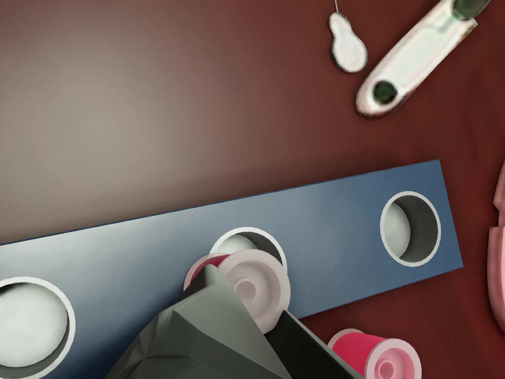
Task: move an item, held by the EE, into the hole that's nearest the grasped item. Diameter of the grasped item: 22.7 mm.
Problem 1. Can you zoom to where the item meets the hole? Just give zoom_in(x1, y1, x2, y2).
zoom_in(20, 129, 270, 379)
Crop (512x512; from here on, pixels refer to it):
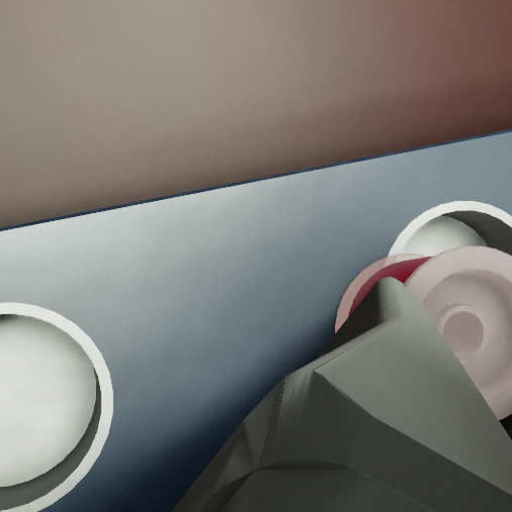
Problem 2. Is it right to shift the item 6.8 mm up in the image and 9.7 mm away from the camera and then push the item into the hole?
Yes. It's already straight, so go ahead.
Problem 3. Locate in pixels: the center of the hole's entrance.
(466, 290)
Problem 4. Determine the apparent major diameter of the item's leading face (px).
153 px
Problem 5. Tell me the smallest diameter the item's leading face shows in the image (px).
141 px
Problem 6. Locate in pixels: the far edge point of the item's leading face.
(475, 336)
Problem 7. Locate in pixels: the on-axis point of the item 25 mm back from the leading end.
(468, 333)
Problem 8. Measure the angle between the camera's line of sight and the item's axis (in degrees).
19 degrees
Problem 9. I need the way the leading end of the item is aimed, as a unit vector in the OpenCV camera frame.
[-0.38, 0.15, 0.91]
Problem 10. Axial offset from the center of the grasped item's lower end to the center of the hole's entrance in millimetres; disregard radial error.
1.4 mm
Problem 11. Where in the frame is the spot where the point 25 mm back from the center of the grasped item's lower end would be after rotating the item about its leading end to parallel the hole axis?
(467, 339)
